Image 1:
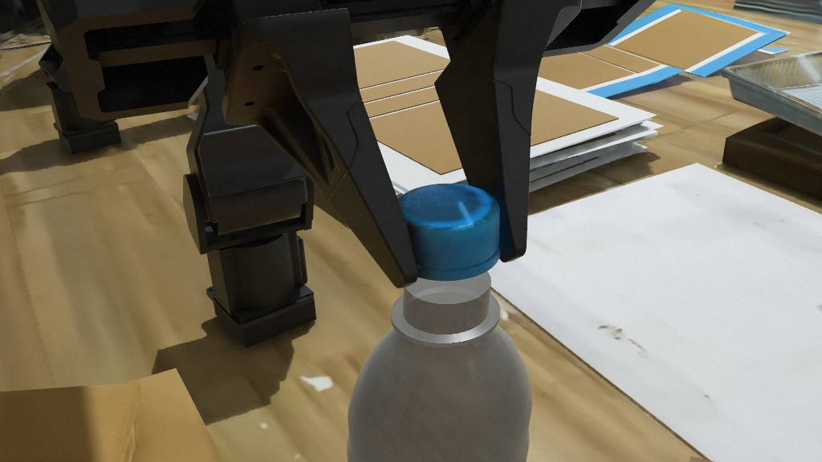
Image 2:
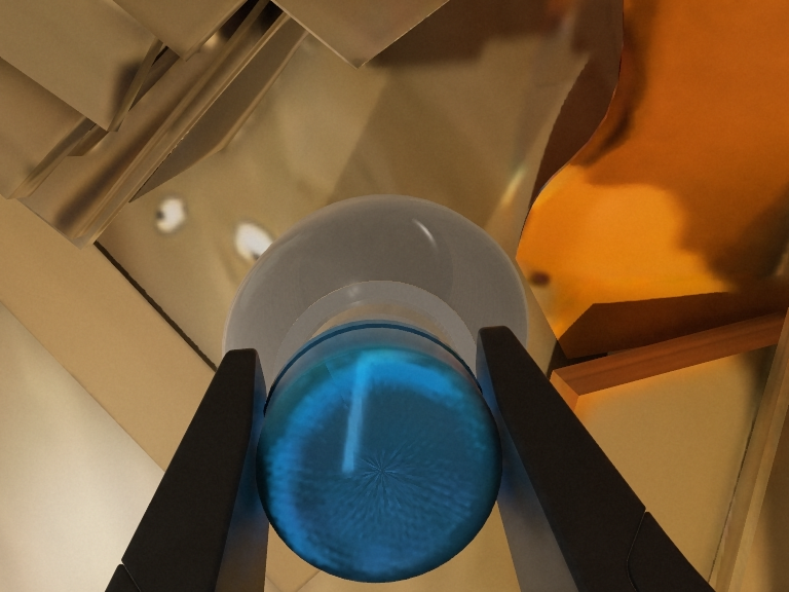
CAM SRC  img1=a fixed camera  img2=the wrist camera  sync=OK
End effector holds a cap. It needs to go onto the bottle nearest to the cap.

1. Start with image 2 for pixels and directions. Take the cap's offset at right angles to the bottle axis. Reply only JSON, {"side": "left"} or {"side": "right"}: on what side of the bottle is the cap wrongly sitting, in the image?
{"side": "left"}
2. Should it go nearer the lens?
Yes
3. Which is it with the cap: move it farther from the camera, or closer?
Move it closer to the camera, 2.3 mm.
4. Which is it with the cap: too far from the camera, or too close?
Too far from the camera, 2.3 mm.
